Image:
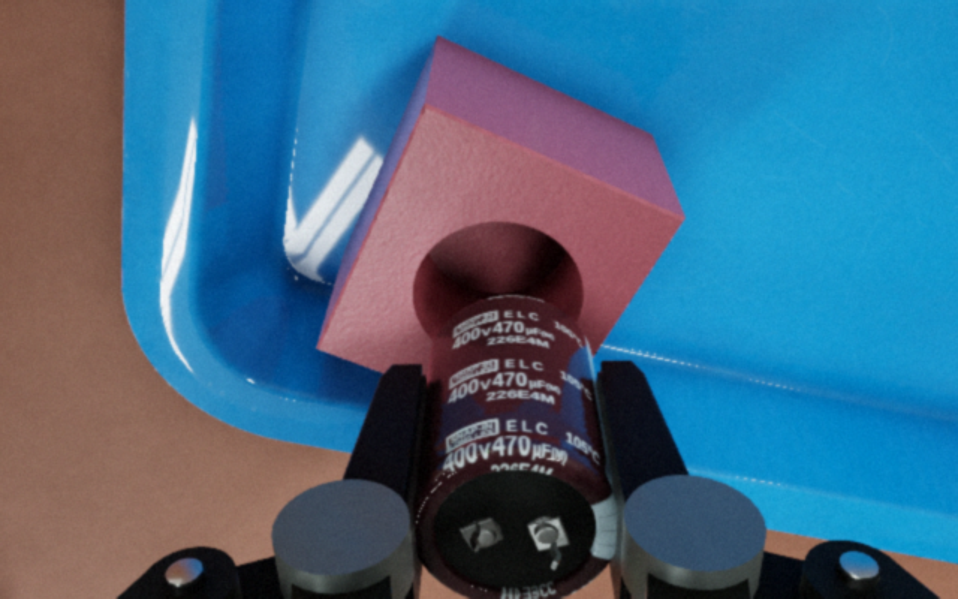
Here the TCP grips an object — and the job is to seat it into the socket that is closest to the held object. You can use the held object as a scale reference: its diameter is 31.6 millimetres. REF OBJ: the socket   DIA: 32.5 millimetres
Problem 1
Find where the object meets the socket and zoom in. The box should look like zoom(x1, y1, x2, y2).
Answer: zoom(210, 0, 790, 580)
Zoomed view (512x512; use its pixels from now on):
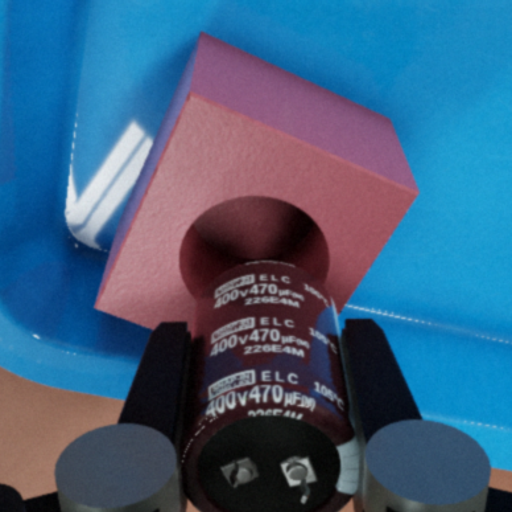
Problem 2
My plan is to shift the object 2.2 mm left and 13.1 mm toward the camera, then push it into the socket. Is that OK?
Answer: No. Swing the object's tail end 4 degrees away from the camera, pivoting on its leading end. Then make that move, and slide it straight in.
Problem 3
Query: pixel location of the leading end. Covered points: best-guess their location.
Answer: [265, 321]
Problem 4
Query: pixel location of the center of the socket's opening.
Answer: [254, 262]
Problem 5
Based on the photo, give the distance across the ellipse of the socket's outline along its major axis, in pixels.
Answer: 150 px
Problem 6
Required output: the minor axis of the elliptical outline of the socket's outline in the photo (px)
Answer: 126 px
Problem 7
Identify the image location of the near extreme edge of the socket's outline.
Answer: [252, 195]
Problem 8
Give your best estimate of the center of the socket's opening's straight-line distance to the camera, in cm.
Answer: 16.6 cm
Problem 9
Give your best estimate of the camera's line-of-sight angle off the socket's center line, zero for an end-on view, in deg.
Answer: 33 degrees
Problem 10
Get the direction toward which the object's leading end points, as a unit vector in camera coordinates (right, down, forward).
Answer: [0.02, -0.48, 0.88]
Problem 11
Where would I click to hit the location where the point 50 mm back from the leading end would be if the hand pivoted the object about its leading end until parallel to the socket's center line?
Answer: [269, 502]
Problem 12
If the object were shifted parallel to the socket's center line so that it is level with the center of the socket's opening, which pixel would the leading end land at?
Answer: [265, 311]
